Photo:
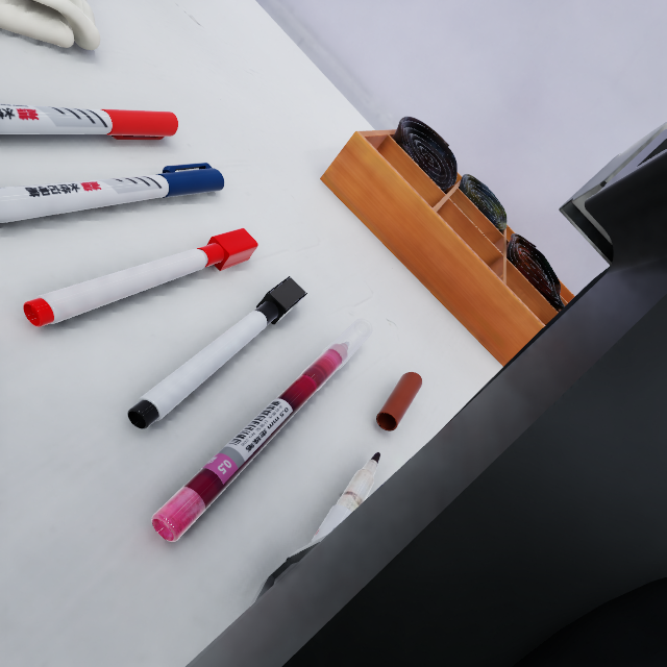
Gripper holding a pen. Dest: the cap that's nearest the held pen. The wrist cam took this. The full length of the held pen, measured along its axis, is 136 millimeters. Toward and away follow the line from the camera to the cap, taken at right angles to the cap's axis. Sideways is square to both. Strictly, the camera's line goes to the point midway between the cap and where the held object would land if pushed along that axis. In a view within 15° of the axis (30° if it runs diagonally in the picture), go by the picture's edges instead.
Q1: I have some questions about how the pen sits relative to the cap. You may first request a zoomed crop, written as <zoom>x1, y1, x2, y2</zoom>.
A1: <zoom>320, 390, 450, 520</zoom>
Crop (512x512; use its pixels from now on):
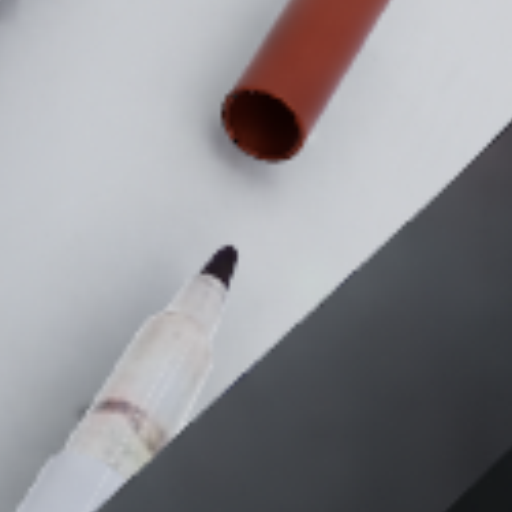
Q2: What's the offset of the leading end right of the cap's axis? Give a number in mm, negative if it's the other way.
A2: +4.3
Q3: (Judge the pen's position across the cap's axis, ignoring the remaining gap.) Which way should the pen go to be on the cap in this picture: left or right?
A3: left
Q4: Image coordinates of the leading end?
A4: (231, 248)
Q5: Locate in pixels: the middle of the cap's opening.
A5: (262, 125)
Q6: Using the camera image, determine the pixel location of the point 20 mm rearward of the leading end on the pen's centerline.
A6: (161, 371)
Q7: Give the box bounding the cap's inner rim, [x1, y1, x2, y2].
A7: [226, 92, 298, 158]
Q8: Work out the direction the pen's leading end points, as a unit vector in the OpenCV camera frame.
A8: [0.45, -0.38, 0.81]
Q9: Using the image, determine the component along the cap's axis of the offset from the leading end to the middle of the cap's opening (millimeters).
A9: 19.3
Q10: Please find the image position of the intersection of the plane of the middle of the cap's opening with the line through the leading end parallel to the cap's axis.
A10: (288, 151)
